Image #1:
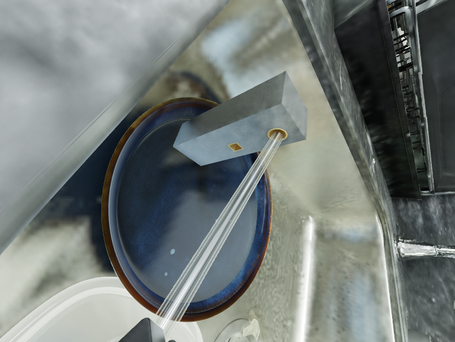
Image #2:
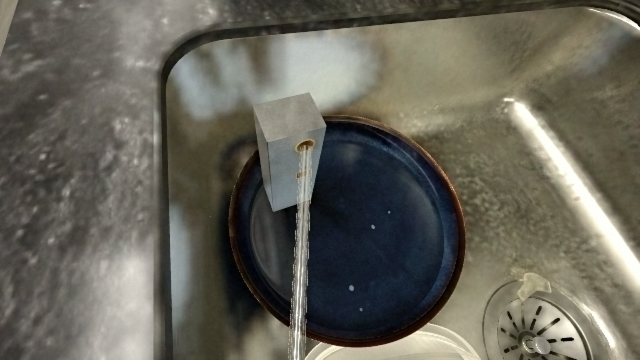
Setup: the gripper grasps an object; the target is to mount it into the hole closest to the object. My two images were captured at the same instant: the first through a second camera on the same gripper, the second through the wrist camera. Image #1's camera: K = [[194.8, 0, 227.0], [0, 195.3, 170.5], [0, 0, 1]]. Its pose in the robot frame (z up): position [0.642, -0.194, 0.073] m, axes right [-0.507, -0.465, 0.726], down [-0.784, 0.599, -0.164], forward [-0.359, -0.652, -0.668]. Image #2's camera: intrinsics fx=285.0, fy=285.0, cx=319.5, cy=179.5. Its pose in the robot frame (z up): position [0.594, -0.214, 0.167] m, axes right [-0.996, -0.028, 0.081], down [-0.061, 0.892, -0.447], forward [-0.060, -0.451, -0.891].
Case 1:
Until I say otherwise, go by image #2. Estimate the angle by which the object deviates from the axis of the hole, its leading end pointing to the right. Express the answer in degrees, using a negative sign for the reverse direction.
23
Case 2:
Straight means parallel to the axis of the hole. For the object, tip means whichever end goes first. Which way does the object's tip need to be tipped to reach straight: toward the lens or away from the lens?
Toward the lens, by 6°.
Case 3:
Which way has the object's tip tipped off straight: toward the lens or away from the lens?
Away from the lens, by 6°.
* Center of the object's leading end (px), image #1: x=277, y=136
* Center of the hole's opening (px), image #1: x=277, y=134
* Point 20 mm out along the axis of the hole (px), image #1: x=274, y=158
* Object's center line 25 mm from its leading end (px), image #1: x=265, y=156
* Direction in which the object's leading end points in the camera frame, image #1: [0.47, -0.61, 0.64]
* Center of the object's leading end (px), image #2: x=306, y=148
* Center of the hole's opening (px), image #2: x=305, y=146
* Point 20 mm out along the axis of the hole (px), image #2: x=316, y=171
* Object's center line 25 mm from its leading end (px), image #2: x=304, y=182
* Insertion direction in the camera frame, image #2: [-0.38, -0.84, 0.39]
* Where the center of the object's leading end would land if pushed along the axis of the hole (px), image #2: x=305, y=145
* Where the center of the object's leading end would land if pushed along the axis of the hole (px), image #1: x=277, y=134
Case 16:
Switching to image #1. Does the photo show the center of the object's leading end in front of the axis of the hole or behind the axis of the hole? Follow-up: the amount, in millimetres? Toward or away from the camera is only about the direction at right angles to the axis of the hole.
0.2 mm in front
